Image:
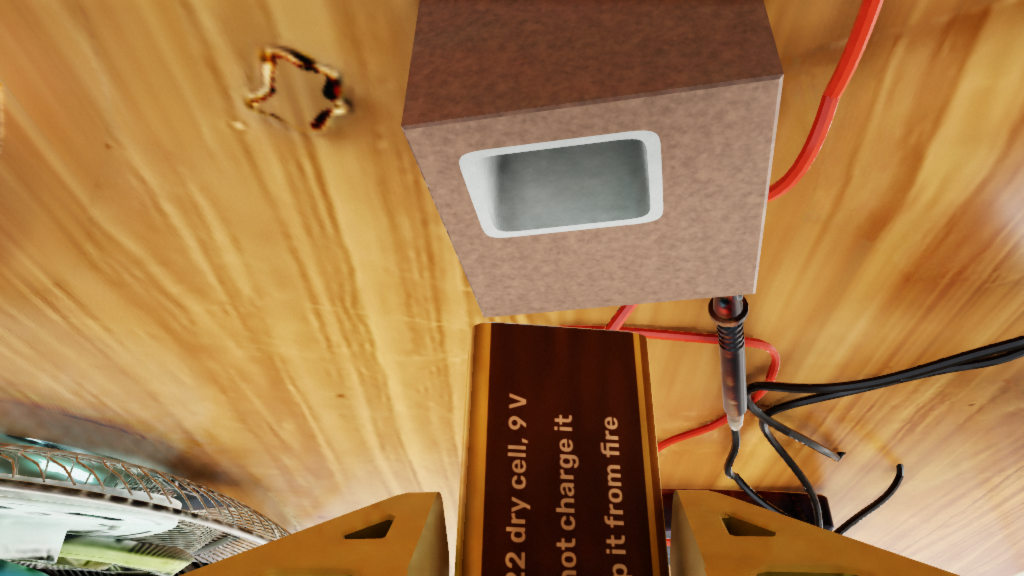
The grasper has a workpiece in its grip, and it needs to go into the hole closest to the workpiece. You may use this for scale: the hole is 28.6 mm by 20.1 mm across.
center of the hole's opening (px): [564, 189]
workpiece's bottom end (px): [553, 351]
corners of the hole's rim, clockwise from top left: [469, 158], [646, 136], [651, 216], [496, 233]
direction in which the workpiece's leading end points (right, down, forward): [0.02, -0.83, 0.55]
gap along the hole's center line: 33 mm
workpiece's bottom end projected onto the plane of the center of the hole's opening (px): [551, 179]
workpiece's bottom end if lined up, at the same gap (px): [569, 359]
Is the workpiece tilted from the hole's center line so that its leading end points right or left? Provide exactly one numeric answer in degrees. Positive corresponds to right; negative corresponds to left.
0
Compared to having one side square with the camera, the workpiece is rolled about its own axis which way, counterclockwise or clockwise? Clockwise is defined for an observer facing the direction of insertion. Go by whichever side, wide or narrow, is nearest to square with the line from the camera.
clockwise
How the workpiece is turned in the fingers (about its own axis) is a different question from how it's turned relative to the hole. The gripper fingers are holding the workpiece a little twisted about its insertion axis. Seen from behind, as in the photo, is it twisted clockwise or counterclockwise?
Clockwise
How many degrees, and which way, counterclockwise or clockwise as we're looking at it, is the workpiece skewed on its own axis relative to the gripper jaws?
10 degrees clockwise
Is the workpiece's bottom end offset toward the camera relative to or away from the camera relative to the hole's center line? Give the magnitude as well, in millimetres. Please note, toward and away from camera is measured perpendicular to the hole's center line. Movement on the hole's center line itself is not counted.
toward, 3 mm
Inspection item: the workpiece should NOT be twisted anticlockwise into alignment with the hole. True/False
False
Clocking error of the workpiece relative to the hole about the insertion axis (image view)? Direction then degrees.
CW 17 deg
